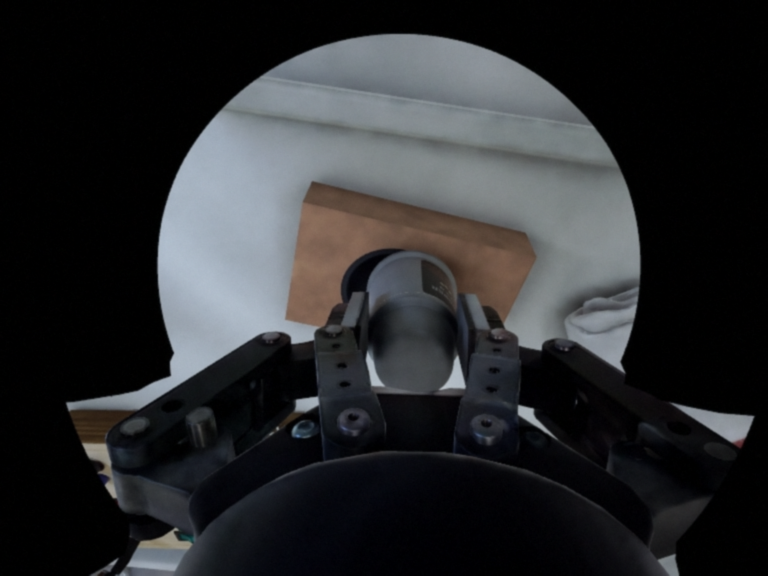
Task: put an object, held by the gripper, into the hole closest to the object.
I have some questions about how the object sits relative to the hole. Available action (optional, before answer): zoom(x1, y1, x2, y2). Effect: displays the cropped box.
zoom(250, 210, 570, 530)
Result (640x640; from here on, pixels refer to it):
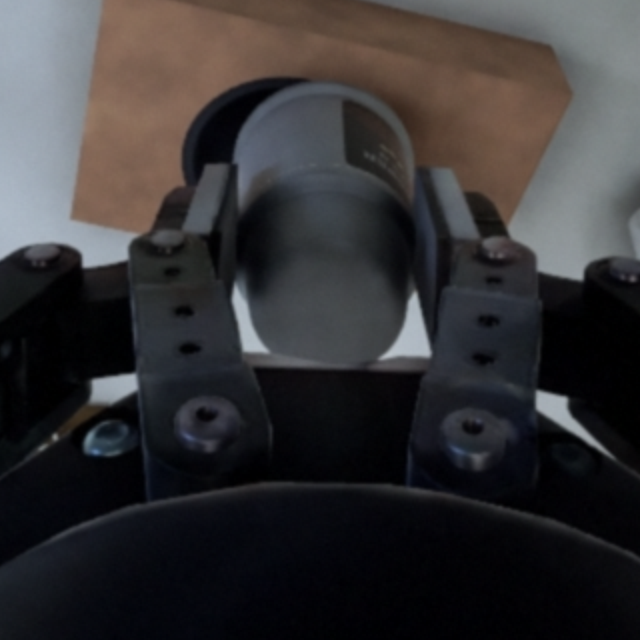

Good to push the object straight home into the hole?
No. Tilt the object's rear end 13 deg further from the camera, pivoting on its leading end. Move the object 10 mm to the left and 5 mm further from the camera. Then push it straight in.

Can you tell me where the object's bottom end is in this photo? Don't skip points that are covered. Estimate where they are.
(322, 164)

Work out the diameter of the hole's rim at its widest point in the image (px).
185

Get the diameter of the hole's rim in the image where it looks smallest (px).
150

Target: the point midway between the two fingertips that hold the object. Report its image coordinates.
(325, 207)

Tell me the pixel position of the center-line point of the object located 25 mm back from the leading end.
(324, 205)

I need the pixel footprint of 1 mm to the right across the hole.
3.8

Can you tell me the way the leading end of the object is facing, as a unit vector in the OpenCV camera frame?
[0.04, -0.37, 0.93]

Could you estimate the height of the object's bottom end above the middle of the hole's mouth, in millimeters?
6

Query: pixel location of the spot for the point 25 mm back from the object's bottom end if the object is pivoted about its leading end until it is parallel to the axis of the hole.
(323, 226)

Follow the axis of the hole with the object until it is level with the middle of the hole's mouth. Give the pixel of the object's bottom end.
(322, 150)

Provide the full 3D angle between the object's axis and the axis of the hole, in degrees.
13
